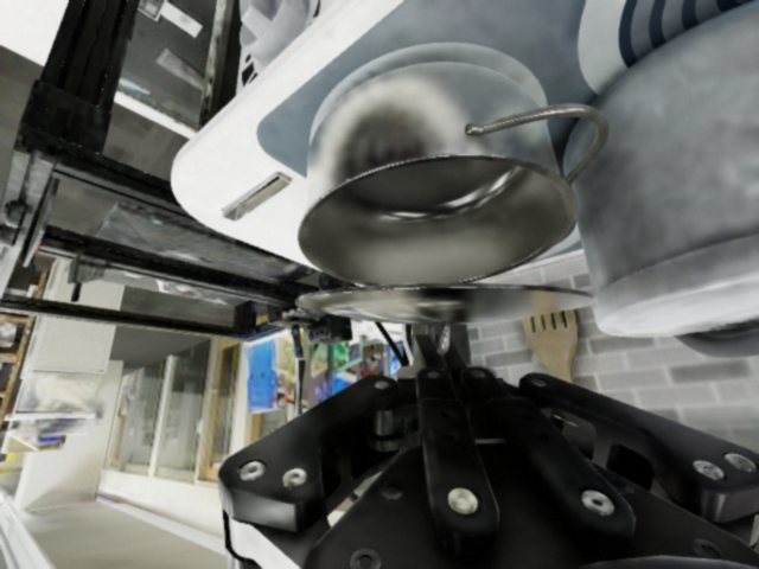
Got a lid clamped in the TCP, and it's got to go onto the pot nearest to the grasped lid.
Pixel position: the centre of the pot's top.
(431, 245)

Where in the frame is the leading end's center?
(436, 304)

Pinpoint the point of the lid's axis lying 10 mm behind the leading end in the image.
(436, 327)

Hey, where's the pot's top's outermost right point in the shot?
(572, 228)

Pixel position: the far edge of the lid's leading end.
(439, 314)

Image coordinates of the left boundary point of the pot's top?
(305, 259)

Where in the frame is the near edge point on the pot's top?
(423, 157)

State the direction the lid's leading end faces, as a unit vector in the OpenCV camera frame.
[0.01, -0.99, 0.15]

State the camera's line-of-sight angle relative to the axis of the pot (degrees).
64 degrees

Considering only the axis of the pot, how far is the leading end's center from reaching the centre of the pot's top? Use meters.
0.028 m

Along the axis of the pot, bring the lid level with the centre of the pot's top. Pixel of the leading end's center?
(430, 245)

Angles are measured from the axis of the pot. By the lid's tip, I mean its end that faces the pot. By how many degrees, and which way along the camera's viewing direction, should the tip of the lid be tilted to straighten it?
12° away from the camera

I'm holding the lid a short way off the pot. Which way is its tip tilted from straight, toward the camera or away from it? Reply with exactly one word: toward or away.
toward

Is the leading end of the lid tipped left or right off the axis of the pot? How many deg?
Right, 5 degrees
